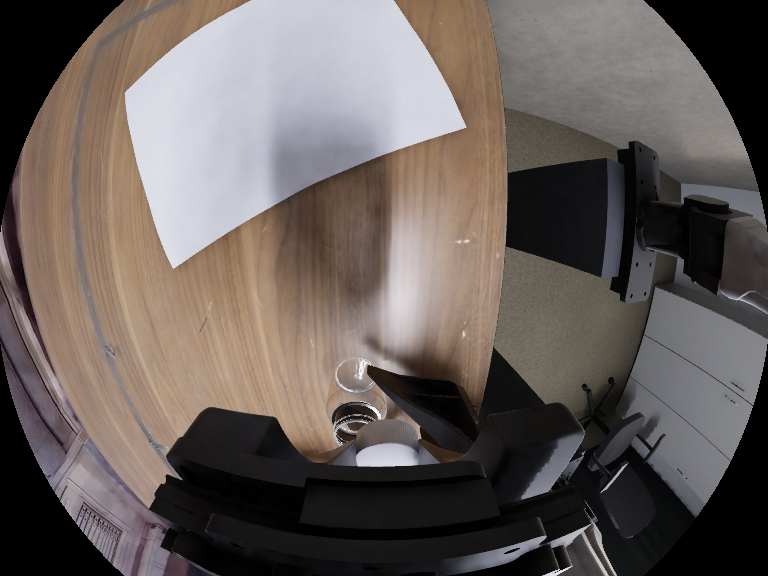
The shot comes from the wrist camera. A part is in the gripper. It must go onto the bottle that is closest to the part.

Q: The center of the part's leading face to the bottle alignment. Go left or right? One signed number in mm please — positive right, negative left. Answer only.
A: -20
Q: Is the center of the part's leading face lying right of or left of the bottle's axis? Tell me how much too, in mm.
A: right, 20 mm
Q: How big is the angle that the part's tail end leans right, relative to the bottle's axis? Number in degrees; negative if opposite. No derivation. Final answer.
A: -5
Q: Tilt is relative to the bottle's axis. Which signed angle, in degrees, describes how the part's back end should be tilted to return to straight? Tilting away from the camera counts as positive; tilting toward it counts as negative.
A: -5°
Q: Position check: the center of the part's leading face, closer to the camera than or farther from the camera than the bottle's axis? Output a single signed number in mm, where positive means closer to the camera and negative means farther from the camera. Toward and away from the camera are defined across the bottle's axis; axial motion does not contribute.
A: 15
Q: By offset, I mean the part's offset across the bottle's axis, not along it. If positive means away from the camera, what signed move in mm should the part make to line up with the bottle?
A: +15 mm
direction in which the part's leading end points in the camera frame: [-0.01, -0.36, 0.93]
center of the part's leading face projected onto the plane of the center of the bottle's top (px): [385, 420]
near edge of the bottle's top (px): [354, 420]
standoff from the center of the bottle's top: 16 mm
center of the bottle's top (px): [357, 436]
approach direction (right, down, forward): [-0.09, -0.28, 0.96]
